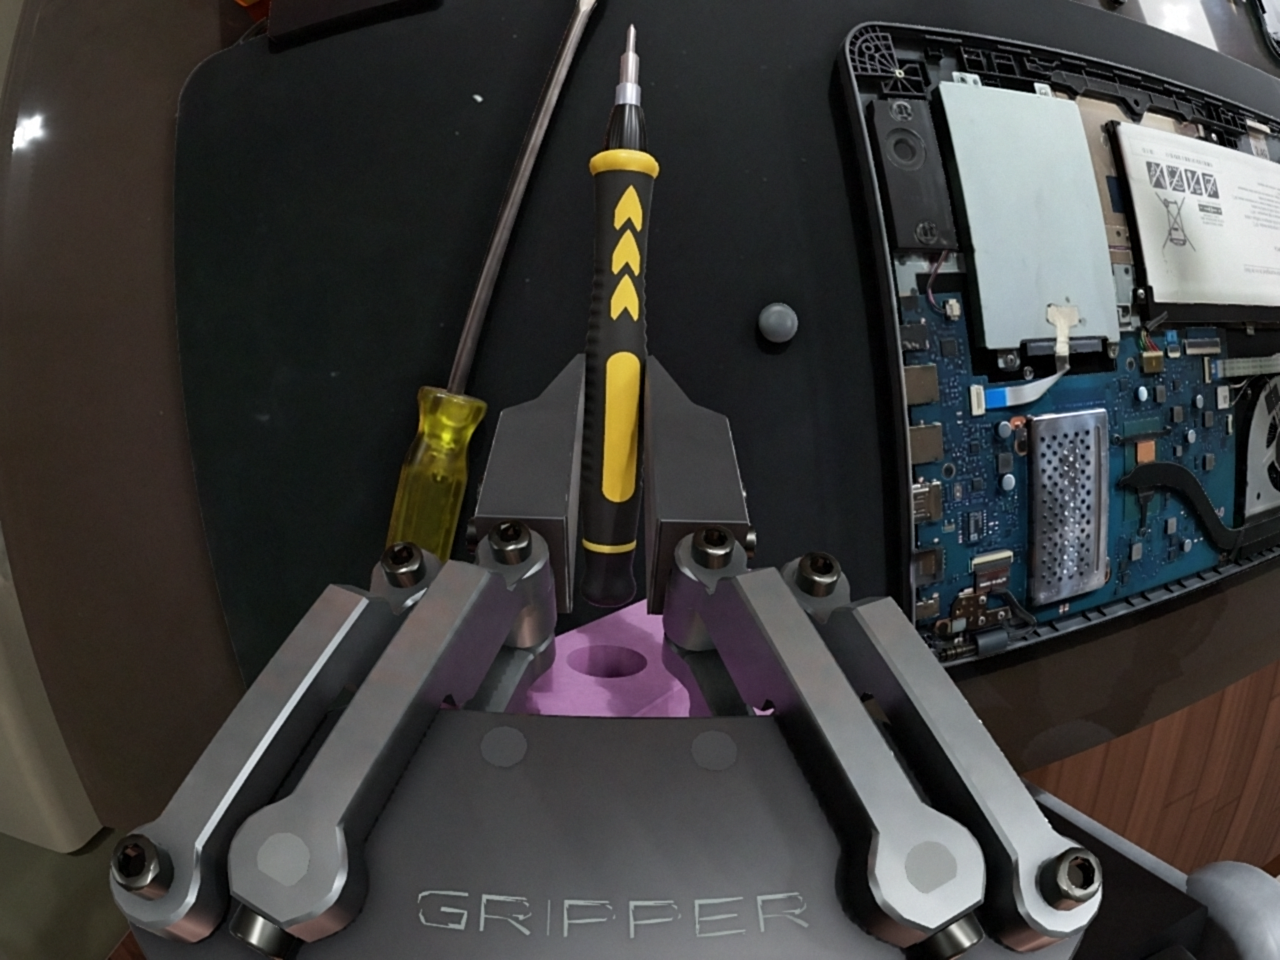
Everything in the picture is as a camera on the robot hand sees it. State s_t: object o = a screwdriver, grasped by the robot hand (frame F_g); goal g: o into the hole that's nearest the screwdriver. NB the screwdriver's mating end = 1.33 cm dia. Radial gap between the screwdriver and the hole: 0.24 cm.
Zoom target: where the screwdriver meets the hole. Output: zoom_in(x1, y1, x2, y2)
zoom_in(440, 350, 860, 770)
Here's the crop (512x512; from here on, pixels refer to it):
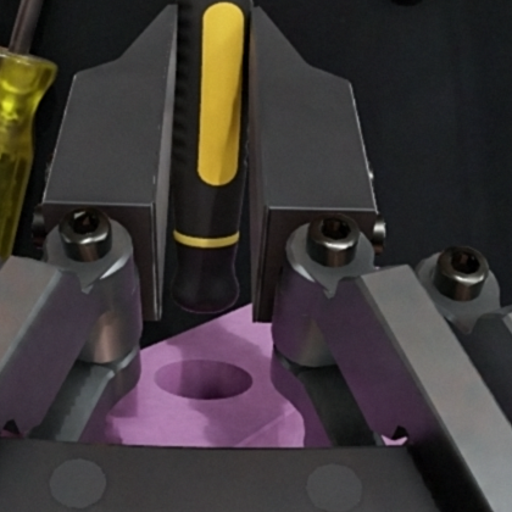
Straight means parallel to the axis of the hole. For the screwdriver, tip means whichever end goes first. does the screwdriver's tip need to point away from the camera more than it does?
no
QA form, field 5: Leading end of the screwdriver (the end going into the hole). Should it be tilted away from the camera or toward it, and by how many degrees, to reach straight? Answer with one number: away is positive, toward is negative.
-5°
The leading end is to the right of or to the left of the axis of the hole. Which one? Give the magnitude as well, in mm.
left, 0.4 mm
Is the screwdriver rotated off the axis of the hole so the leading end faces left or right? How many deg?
right, 1°
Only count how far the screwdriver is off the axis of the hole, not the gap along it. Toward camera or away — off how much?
9.8 mm away from the camera.
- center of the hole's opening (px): (203, 378)
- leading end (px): (204, 304)
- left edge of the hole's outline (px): (153, 376)
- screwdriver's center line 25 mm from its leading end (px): (208, 176)
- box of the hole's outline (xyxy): [153, 359, 252, 399]
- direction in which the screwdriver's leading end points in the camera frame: [-0.04, 0.98, 0.21]
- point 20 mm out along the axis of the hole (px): (207, 274)
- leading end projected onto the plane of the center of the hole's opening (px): (202, 358)
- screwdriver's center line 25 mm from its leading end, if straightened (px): (209, 174)
